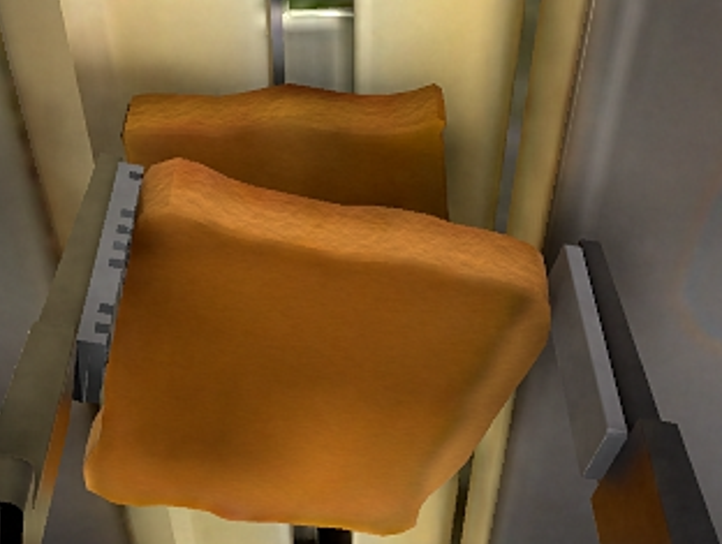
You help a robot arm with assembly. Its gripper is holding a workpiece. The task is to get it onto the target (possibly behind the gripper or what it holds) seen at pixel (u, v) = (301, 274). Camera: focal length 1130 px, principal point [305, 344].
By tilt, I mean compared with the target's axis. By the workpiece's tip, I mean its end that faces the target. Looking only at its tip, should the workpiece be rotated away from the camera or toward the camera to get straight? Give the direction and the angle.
Away from the camera, 3.4°

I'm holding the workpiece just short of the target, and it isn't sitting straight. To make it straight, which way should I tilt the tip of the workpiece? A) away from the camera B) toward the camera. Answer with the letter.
A

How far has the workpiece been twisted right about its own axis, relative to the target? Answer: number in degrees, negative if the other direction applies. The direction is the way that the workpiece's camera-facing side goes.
18.3

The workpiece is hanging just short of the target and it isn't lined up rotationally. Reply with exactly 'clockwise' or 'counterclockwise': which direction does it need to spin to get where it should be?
counterclockwise

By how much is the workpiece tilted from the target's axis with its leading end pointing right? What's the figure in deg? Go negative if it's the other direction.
1.3

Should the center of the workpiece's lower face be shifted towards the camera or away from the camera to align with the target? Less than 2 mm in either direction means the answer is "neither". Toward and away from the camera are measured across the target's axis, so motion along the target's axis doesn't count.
away

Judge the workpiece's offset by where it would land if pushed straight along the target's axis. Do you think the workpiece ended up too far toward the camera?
Yes

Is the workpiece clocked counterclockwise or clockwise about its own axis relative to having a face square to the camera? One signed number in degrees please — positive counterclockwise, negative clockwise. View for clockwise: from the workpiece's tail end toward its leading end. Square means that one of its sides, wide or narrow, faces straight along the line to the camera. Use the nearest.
-11.7

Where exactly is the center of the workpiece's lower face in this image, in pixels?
[298, 356]

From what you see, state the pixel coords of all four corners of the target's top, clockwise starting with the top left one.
[110, 128], [466, 113], [453, 391], [175, 399]

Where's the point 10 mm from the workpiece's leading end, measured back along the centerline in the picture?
[296, 397]

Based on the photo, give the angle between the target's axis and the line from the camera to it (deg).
44.2 deg

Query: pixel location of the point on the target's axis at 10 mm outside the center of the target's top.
[300, 307]

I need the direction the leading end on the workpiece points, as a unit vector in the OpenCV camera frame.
[0.05, -0.78, 0.63]

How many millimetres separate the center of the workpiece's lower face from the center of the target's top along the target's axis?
28.3 mm

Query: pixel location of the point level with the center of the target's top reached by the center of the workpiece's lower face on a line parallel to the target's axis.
[302, 258]
